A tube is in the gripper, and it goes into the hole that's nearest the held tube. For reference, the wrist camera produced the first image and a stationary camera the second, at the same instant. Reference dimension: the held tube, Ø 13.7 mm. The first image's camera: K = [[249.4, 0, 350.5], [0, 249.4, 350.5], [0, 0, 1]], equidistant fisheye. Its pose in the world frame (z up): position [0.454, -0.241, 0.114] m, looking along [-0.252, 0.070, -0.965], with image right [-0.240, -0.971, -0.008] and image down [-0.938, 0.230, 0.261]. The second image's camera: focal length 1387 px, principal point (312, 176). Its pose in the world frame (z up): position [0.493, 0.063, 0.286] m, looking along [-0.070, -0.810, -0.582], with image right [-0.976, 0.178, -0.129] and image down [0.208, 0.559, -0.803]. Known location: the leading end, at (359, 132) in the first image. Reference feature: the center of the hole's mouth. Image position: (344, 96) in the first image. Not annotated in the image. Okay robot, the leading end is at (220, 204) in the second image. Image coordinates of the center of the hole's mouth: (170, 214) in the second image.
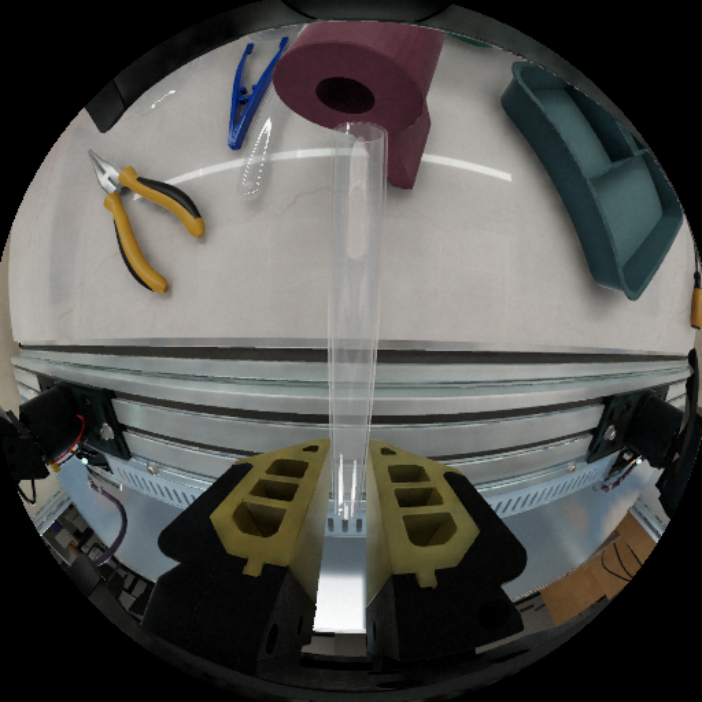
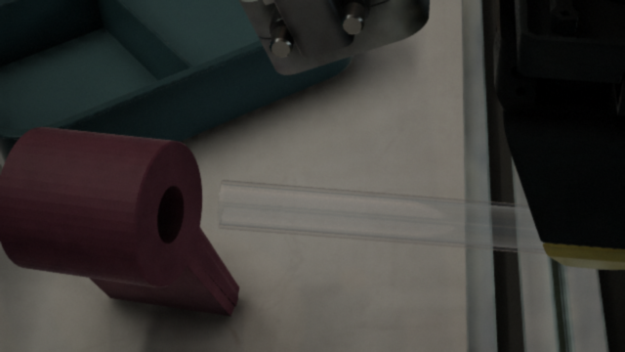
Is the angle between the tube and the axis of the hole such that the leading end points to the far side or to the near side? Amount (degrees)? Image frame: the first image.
Near side, 6 degrees
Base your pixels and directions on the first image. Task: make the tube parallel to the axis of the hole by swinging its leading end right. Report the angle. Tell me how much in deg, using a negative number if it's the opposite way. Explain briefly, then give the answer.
Leading end at (359, 132)
50 mm back along its center line: (353, 319)
If it were straight, that would be at (300, 319)
The difference has a component of 55.3 px right
At about 3.95 px/mm, that's 55.3 / 3.95 = 14.0 mm
Its tail end leans asin(14.0 / 50) = 16° that way, so its leading end points left
=> 16
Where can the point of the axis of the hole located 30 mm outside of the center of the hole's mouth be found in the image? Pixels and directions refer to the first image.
(307, 183)
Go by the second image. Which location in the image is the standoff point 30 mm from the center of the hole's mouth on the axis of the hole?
(269, 227)
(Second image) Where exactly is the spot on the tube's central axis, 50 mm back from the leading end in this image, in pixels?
(398, 218)
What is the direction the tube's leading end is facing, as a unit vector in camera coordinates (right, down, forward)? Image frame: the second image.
[-1.00, -0.08, 0.06]
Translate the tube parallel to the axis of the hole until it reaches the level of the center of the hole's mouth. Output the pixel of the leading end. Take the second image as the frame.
(182, 199)
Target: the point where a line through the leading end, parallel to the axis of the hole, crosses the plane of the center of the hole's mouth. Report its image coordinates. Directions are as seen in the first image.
(372, 102)
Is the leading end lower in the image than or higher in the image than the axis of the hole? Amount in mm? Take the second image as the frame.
Higher, 4.6 mm
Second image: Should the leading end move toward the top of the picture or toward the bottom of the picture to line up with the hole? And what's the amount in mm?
Down, 4.6 mm
